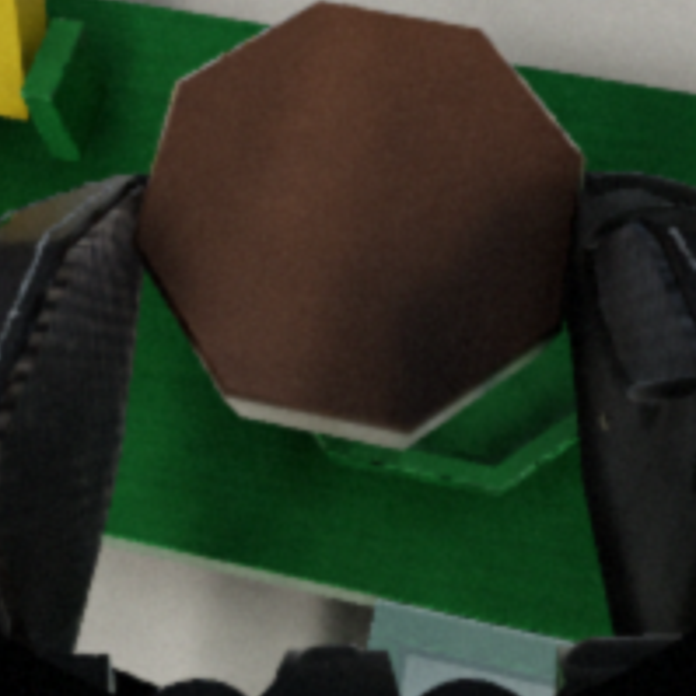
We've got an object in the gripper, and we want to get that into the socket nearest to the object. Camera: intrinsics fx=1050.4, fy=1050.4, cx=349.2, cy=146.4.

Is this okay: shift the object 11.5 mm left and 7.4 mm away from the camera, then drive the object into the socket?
Not yet. That move goes the wrong way. Tilt the object's top 10 degrees away from the camera, pivoting on its lower end. Move the object 11.5 mm right and 7.4 mm away from the camera. Then push it straight in.
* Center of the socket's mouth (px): (447, 281)
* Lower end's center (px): (360, 244)
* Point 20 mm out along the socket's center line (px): (458, 217)
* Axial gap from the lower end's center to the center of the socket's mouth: 25.4 mm
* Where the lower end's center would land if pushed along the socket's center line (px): (361, 323)
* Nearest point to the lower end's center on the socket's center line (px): (461, 197)
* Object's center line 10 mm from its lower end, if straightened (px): (359, 205)
